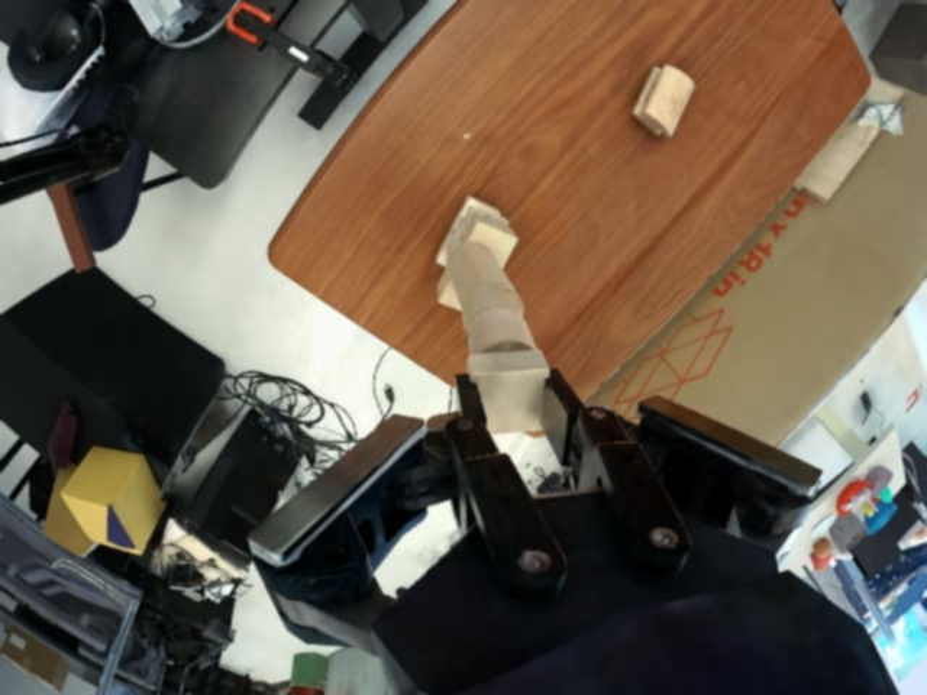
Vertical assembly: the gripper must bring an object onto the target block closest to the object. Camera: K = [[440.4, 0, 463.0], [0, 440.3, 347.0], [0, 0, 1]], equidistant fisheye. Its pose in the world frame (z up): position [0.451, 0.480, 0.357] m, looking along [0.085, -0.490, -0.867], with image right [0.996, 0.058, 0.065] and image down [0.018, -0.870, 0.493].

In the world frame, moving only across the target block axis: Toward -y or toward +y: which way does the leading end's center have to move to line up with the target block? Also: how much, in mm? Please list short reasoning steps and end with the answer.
Move to the right ≈ 2.9 mm, along [0.95, 0.32, 0.00]
Move away from the viewer ≈ -2.3 mm, along [0.32, -0.95, 0.00]
y: 2.9 × 0.32 + -2.3 × -0.95 = 3.1 mm
Final answer: +y, 3.1 mm
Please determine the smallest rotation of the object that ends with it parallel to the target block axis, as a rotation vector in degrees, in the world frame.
[-1, -1, 0]
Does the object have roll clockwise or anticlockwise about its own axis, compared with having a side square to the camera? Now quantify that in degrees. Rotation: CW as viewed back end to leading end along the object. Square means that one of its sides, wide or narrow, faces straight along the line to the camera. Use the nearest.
clockwise, 14°
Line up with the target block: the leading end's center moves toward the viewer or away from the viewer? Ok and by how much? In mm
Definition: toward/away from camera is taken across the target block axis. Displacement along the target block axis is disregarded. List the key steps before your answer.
Leading end at (503,382), target block at (507,371)
Gap along the axis ≈ 3.4 mm
Pushed straight on, it lands at (502,377)
Its miss has a component of 4.6 px away from the viewer
Scale that way ≈ 2.02 px/mm
Offset = 4.6 / 2.02 = 2.3 mm
Final answer: toward, 2.3 mm
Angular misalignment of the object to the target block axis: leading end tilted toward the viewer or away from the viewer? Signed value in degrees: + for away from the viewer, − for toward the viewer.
-1
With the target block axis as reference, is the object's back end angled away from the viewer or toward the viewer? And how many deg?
away, 1°
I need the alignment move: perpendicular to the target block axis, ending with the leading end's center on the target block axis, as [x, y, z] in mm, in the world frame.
[2.0, 3.1, 0.0]
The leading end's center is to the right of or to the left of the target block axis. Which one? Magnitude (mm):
left, 2.9 mm
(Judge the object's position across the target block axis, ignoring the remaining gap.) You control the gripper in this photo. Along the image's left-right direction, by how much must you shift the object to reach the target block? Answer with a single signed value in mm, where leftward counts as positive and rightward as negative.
-2.9 mm
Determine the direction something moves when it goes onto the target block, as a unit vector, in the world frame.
[0.00, 0.00, -1.00]
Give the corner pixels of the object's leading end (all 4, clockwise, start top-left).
(466,353), (541,348), (535,408), (467,413)
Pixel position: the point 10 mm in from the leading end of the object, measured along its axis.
(507,397)
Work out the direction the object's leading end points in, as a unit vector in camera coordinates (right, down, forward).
[-0.09, -0.51, 0.86]
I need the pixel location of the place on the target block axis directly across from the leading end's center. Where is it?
(508,376)
